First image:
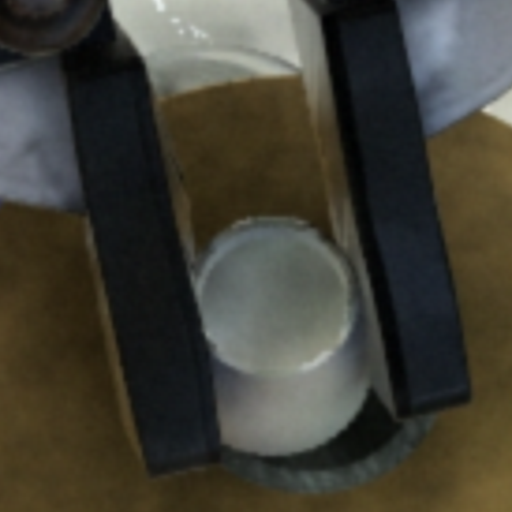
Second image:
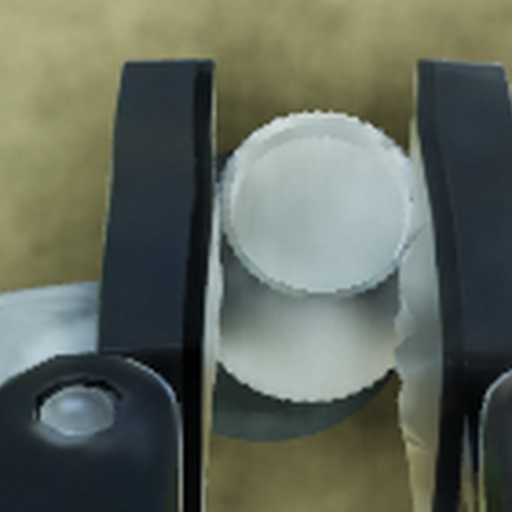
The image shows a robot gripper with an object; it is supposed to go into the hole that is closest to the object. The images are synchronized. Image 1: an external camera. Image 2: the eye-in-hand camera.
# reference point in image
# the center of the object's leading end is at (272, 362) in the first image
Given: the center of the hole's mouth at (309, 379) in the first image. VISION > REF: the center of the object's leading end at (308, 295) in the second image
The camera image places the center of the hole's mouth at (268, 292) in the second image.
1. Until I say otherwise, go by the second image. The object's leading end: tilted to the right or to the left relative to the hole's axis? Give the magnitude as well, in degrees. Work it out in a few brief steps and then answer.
Leading end at (308, 295)
10 mm back along its center line: (313, 251)
If it were straight, that would be at (307, 278)
The difference has a component of 5.6 px to the right
At about 13.13 px/mm, that's 5.6 / 13.13 = 0.4 mm
Its back end leans asin(0.4 / 10) = 2° that way, so its leading end points to the left
So: Left, 2°

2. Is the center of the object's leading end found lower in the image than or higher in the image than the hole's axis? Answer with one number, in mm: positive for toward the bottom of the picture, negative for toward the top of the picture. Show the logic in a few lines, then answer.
Leading end at (308, 295), hole at (268, 292)
Gap along the axis ≈ 3.2 mm
Pushed straight in, it lands at (309, 300)
Its miss has a component of 7.1 px toward the bottom of the picture
Scale that way ≈ 12.3 px/mm
Offset = 7.1 / 12.3 = 0.6 mm
So: 0.6

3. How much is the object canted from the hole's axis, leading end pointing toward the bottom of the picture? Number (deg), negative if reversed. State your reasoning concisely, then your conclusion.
Leading end at (308, 295)
10 mm back along its center line: (313, 251)
If it were straight, that would be at (307, 278)
The difference has a component of 28.1 px toward the top of the picture
At about 13.08 px/mm, that's 28.1 / 13.08 = 2.1 mm
Its back end leans asin(2.1 / 10) = 12° that way, so its leading end points toward the bottom of the picture
So: 12

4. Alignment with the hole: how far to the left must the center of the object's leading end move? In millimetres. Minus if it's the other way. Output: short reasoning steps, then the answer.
Leading end at (308, 295), hole at (268, 292)
Gap along the axis ≈ 3.2 mm
Pushed straight in, it lands at (309, 300)
Its miss has a component of 40.6 px to the right
Scale that way ≈ 12.32 px/mm
Offset = 40.6 / 12.32 = 3.3 mm
So: 3.3
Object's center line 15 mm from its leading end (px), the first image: (273, 305)
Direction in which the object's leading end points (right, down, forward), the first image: [-0.12, 0.33, 0.94]
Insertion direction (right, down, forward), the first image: [-0.10, 0.53, 0.84]
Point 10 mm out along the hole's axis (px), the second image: (265, 276)
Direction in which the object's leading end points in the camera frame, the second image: [-0.08, 0.45, 0.89]
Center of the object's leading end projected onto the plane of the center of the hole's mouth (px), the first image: (272, 381)

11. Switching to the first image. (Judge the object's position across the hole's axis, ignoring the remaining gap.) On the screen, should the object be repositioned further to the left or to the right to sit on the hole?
It should be repositioned further to the right.
